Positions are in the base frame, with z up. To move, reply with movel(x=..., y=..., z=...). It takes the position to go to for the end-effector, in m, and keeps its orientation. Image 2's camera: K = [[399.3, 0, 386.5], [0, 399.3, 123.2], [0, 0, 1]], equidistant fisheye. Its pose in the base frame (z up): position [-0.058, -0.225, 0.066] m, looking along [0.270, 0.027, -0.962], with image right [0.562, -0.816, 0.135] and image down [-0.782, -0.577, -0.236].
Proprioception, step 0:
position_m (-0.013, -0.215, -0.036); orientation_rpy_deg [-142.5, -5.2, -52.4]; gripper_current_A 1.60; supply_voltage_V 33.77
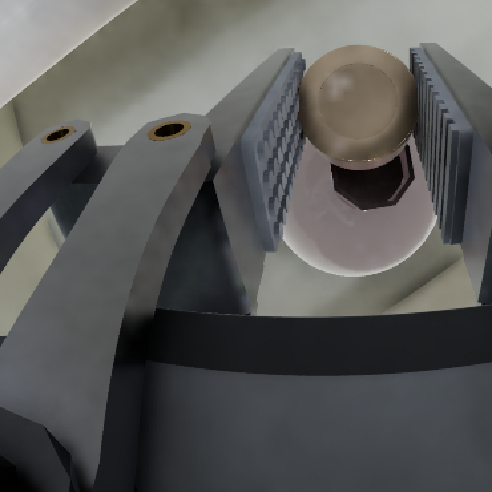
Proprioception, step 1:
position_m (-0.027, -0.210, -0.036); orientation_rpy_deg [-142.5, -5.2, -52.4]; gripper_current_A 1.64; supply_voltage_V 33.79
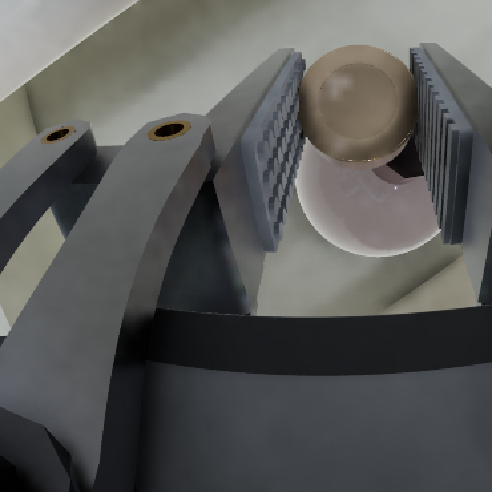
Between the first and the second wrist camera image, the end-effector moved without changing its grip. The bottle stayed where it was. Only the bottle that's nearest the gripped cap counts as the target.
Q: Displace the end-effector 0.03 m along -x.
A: movel(x=-0.057, y=-0.210, z=-0.036)
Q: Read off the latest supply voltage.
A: 33.79 V
